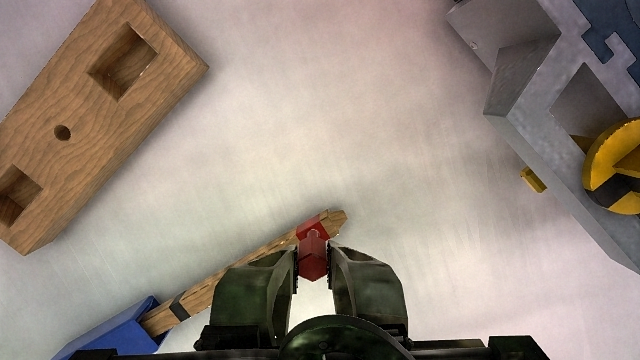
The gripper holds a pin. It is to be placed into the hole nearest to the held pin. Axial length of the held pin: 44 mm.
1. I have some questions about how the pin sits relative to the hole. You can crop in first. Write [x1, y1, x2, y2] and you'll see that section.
[250, 190, 350, 290]
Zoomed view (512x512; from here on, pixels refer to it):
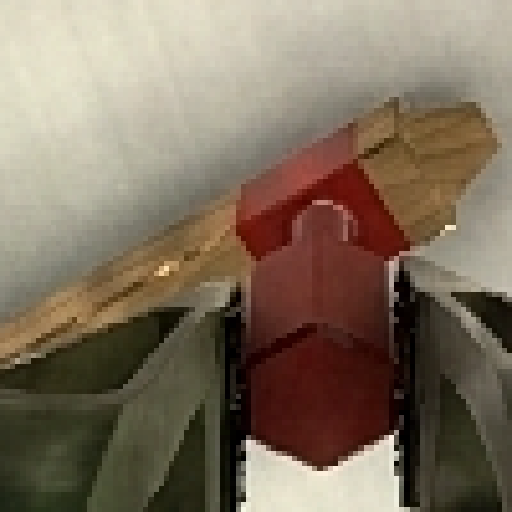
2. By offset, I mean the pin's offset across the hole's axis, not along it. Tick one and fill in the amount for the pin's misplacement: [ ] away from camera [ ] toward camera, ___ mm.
Toward camera, 6.8 mm
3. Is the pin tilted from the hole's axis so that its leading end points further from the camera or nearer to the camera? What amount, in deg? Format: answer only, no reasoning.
4.4° nearer
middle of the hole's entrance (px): (324, 240)
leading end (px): (321, 209)
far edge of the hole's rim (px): (322, 278)
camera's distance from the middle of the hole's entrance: 22.7 cm
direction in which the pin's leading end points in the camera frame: [-0.02, -0.32, 0.95]
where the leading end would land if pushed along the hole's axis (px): (322, 194)
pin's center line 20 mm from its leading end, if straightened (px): (317, 275)
